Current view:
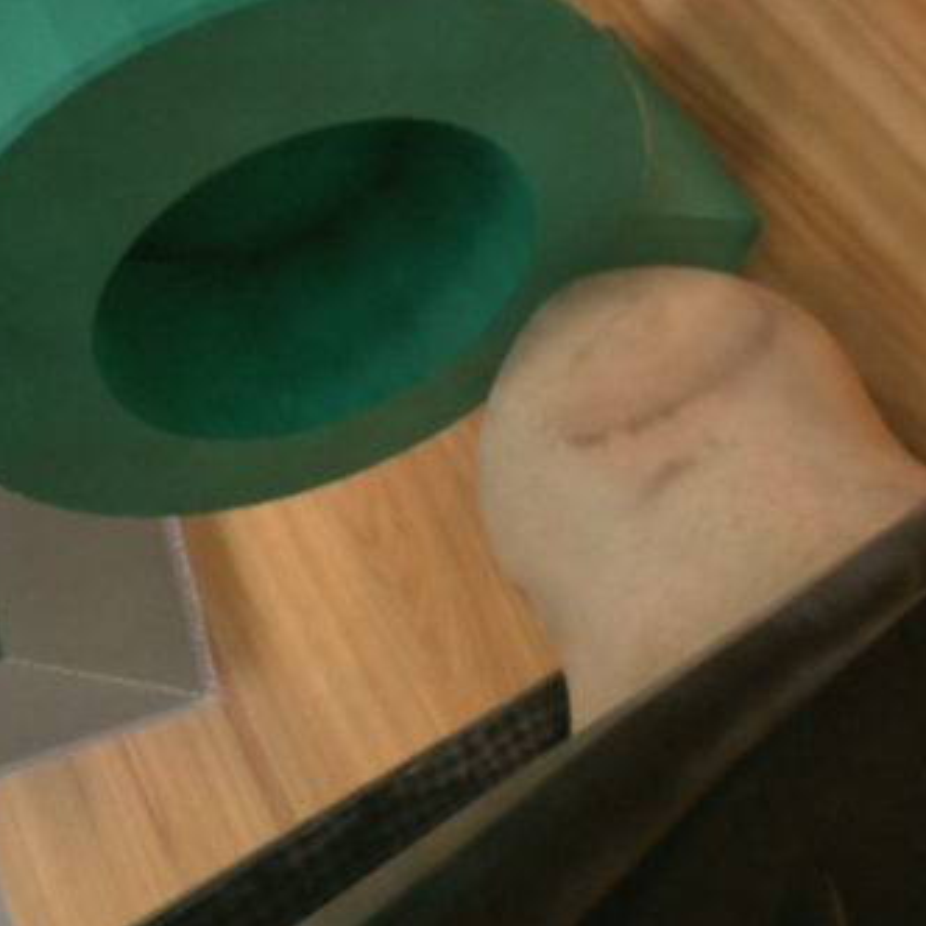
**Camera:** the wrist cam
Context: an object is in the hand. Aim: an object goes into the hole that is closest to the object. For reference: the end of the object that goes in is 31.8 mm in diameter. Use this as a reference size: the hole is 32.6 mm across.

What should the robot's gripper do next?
Shift the object 15.5 mm to the left and 14.7 mm nearer to the camera. Then push it straight in.
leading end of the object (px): (569, 297)
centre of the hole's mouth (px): (334, 297)
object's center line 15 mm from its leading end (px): (657, 436)
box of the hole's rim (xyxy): [93, 117, 535, 440]
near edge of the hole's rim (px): (224, 166)
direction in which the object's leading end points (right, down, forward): [-0.51, -0.79, 0.35]
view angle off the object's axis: 61 degrees
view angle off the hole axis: 54 degrees
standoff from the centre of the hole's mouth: 1.4 mm
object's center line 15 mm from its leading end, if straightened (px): (660, 433)
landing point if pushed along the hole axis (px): (561, 285)
